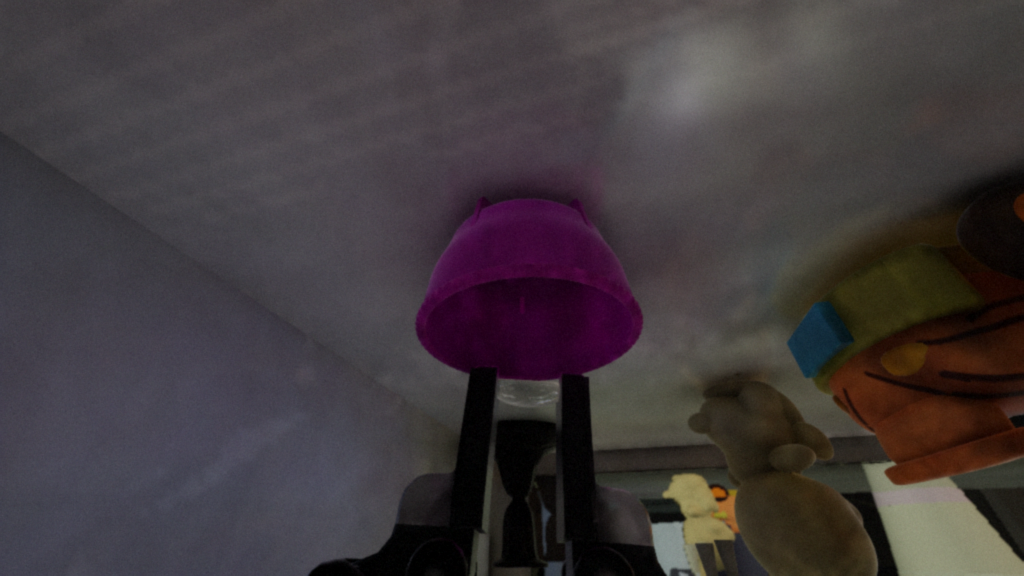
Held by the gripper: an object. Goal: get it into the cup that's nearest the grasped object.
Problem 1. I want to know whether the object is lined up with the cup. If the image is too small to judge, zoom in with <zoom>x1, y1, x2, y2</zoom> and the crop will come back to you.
<zoom>330, 160, 730, 560</zoom>
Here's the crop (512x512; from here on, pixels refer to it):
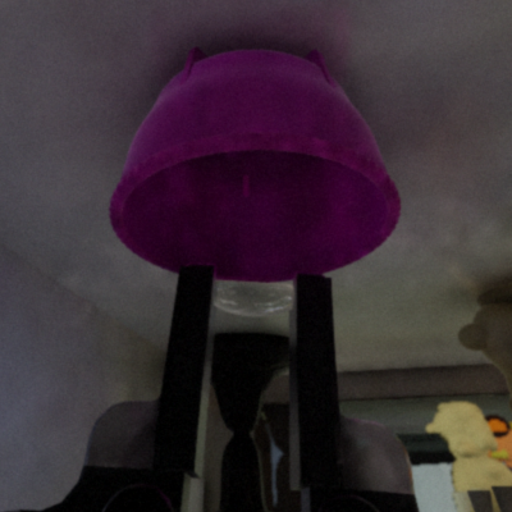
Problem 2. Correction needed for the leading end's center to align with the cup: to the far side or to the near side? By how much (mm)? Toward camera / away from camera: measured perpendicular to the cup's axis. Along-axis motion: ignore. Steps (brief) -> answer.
Leading end at (253, 281), cup at (253, 231)
Gap along the axis ≈ 5.0 mm
Pushed straight in, it lands at (252, 261)
Its miss has a component of 30.6 px to the far side
Scale that way ≈ 1.99 px/mm
Offset = 30.6 / 1.99 = 15.4 mm
So: near side, 15.4 mm
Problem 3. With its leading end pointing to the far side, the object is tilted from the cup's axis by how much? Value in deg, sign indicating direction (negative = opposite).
-22
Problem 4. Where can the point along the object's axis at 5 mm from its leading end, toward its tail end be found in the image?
(252, 304)
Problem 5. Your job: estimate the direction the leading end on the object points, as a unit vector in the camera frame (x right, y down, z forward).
[0.06, -0.97, 0.25]
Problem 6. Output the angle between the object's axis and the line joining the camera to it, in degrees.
90°
